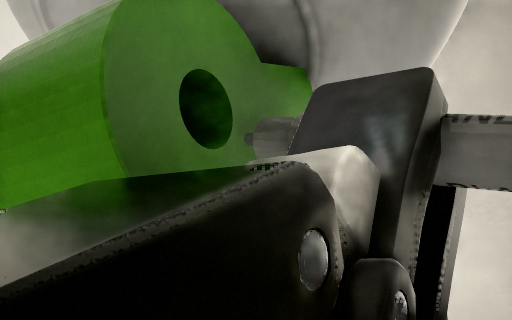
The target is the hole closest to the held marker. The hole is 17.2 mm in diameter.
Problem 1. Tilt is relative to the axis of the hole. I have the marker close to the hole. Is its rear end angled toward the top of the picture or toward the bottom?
Bottom

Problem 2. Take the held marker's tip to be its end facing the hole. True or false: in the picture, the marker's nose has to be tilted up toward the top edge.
False

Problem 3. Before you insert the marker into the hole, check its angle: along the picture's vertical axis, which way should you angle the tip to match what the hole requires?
Down

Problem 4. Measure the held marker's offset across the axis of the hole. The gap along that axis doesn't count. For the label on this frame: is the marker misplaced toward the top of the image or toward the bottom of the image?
Bottom

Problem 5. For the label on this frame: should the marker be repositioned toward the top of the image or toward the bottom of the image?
Top

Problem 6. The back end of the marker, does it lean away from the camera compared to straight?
No

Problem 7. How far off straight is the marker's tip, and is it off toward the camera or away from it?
11°, away from the camera

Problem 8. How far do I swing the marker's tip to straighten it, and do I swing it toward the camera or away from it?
11°, toward the camera

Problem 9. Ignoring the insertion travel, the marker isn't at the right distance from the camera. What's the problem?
It's too far from the camera.
